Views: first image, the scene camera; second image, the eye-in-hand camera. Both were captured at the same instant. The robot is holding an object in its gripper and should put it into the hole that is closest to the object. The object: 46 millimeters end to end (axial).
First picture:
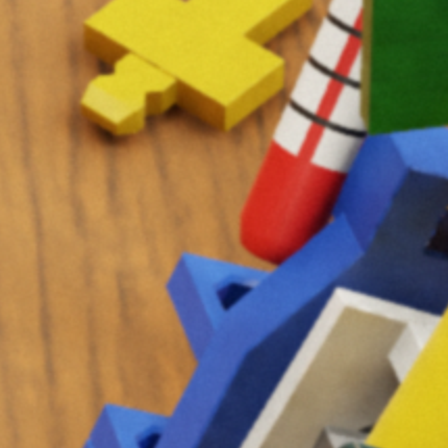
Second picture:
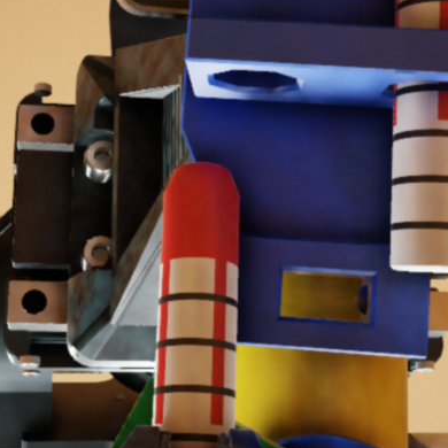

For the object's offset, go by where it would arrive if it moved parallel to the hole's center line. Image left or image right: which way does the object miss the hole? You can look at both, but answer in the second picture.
Image left

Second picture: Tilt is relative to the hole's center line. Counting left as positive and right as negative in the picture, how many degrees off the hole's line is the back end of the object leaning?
-1.5°

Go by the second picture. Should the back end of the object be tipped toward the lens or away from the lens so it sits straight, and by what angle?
Away from the lens, 13.4°

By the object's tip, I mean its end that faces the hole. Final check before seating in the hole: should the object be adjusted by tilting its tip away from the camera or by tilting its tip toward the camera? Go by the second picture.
It should be adjusted by tilting its tip 13.4° toward the camera.

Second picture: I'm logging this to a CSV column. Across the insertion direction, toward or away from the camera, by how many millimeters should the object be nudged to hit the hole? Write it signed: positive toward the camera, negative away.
6.0
